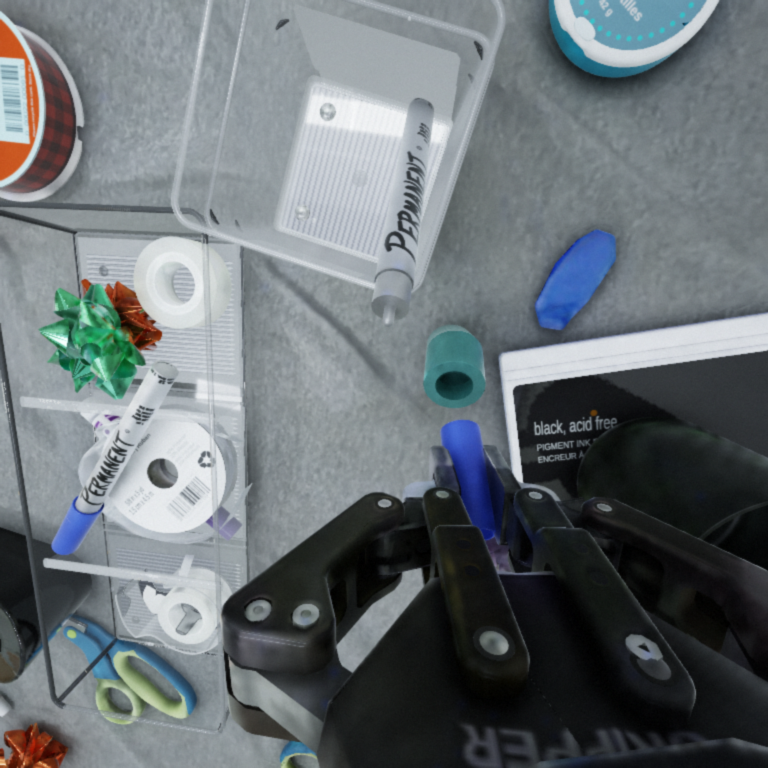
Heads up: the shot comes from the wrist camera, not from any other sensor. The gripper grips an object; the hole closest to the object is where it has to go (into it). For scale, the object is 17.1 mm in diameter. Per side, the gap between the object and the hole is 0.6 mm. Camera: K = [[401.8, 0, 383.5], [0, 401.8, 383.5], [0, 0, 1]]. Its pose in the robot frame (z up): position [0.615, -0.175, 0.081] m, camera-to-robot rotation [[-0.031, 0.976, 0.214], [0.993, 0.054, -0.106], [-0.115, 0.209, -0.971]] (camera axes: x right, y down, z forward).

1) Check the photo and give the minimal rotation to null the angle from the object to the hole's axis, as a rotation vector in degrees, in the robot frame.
[7, -11, -4]
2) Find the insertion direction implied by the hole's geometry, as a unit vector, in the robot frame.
[-0.47, 0.02, -0.88]
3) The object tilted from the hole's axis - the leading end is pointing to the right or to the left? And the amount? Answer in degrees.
7° left
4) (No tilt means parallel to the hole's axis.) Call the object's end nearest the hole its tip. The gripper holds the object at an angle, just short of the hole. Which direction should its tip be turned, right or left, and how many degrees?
Right, 7 degrees
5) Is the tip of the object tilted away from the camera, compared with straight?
No
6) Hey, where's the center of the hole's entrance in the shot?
[454, 386]
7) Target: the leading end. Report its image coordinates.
[459, 430]
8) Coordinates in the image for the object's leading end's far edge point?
[459, 440]
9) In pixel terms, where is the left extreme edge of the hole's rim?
[435, 386]
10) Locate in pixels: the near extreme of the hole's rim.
[453, 371]
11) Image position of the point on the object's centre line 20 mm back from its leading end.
[466, 472]
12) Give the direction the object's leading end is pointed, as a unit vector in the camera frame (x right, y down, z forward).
[-0.01, -0.77, 0.63]
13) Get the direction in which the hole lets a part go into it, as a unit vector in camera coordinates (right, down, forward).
[0.13, -0.64, 0.76]
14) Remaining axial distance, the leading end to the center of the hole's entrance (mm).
28.1 mm
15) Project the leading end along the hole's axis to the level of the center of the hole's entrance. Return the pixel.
[459, 388]
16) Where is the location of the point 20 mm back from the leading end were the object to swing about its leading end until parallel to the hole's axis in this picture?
[460, 467]
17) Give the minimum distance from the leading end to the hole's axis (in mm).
2.9
